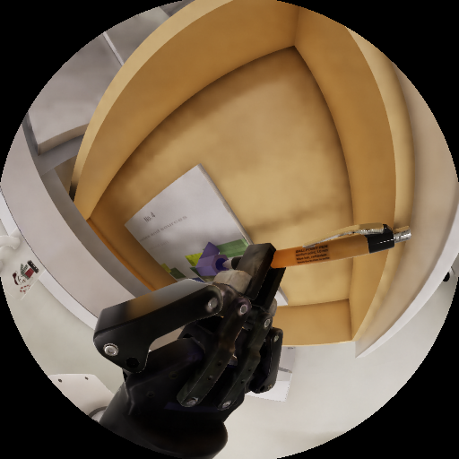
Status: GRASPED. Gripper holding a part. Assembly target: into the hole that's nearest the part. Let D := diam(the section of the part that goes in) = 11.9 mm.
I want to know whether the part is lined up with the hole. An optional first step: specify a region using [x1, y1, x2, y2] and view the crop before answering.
[160, 220, 260, 320]
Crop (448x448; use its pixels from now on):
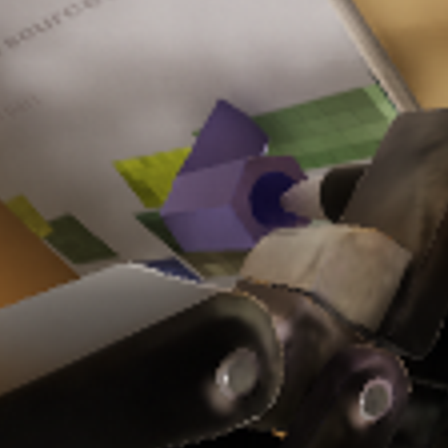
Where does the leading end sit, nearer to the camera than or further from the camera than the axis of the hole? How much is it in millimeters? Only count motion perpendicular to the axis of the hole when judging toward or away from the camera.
2.8 mm nearer
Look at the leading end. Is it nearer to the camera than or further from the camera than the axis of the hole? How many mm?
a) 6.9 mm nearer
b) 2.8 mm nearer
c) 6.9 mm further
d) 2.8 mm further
b
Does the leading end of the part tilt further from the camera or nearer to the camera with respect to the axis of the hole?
Nearer
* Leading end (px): (286, 201)
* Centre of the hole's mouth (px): (276, 200)
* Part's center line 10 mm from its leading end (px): (318, 198)
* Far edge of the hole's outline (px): (301, 197)
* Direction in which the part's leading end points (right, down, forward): [-0.64, 0.22, 0.74]
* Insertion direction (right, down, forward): [-0.53, 0.26, 0.81]
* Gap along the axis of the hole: 9.1 mm
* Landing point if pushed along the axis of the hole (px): (265, 204)
